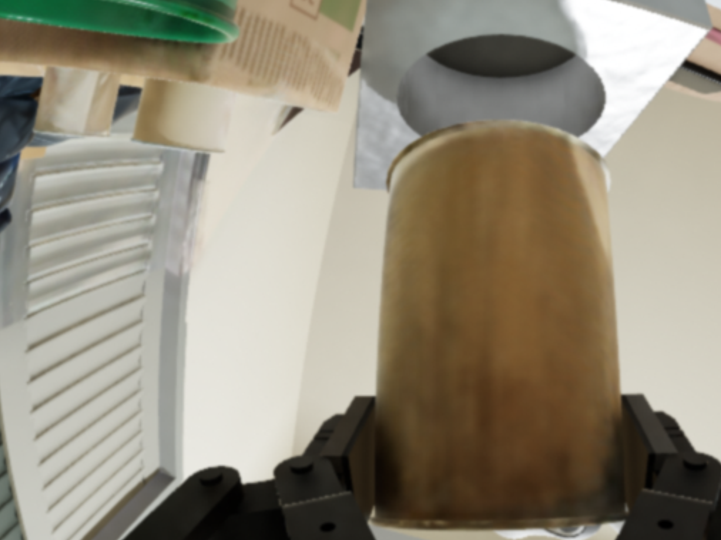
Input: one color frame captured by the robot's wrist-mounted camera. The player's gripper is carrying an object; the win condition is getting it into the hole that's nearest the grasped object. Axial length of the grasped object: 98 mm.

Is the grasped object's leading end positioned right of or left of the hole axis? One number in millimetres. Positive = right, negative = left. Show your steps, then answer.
Leading end at (498, 183), hole at (501, 103)
Gap along the axis ≈ 30.3 mm
Pushed straight in, it lands at (498, 104)
Its miss has a component of 2.6 px left
Scale that way ≈ 3.11 px/mm
Offset = 2.6 / 3.11 = 0.8 mm
Answer: -0.8

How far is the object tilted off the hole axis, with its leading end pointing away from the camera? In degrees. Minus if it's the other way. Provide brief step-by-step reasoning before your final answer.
If it were straight, the object would be seen about 60° from end-on
It's seen about 59° from end-on
Its rear end leans 60 - 59 = 1° closer to the camera, so its leading end points farther from the camera
Answer: 1
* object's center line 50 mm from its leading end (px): (500, 344)
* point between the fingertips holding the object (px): (499, 430)
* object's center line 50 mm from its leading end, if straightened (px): (498, 345)
